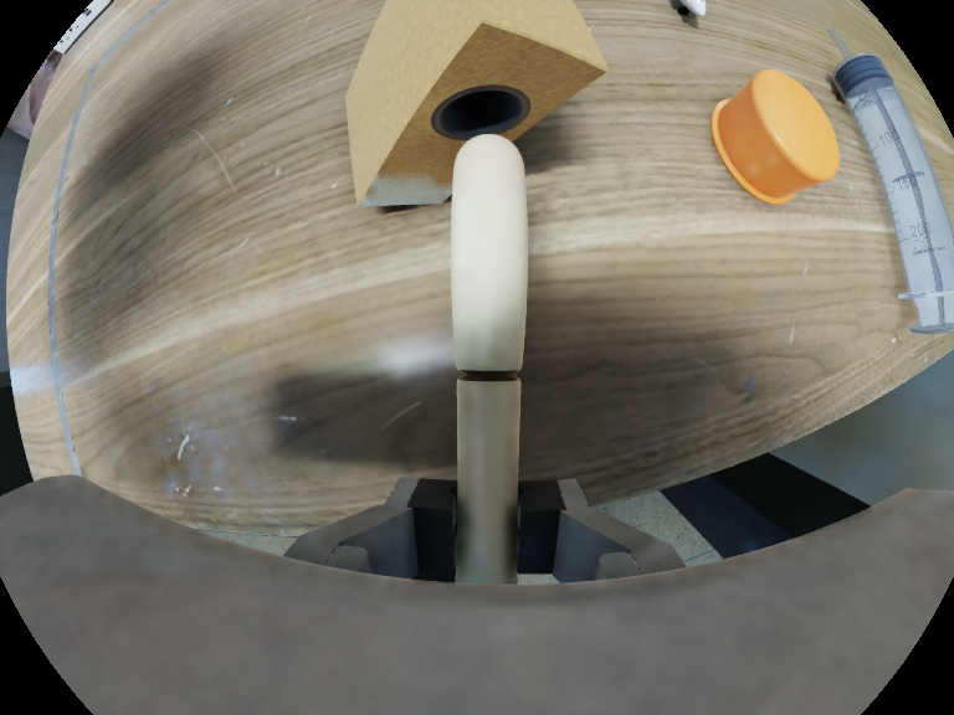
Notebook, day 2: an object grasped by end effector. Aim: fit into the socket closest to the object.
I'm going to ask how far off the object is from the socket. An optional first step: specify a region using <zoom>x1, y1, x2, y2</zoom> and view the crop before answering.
<zoom>340, 0, 770, 430</zoom>
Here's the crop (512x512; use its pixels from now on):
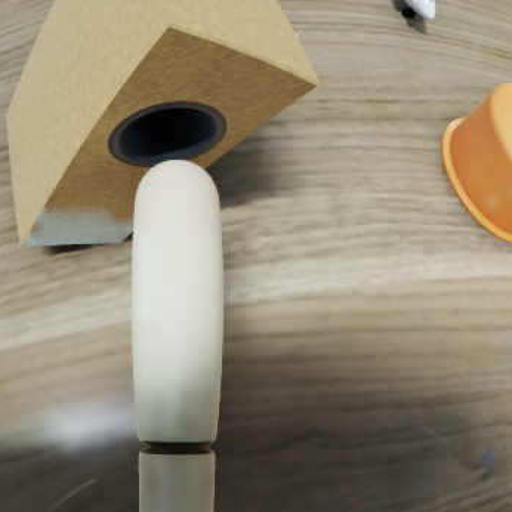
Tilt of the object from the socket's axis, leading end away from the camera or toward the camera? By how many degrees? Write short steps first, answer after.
If it were straight, the object would be seen about 61° from end-on
It's seen about 56° from end-on
Its tail end leans 61 - 56 = 5° toward the camera, so its leading end points away from the camera
So: away, 5°
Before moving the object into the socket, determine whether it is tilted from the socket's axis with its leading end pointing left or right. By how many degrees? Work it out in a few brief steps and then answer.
Leading end at x=176, y=166
50 mm back along its center line: x=177, y=415
If it were straight, that would be at x=231, y=409
The difference has a component of 52.5 px left
At about 5.5 px/mm, that's 52.5 / 5.5 = 9.5 mm
Its tail end leans asin(9.5 / 50) = 11° that way, so its leading end points right
So: right, 11°
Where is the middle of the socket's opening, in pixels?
x=168, y=137
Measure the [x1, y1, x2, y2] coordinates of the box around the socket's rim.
[118, 107, 217, 162]
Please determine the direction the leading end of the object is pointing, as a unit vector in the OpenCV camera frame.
[0.01, -1.00, -0.01]
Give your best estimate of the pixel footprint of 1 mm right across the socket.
4.8
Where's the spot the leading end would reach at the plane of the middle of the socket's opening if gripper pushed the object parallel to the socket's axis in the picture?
x=169, y=137
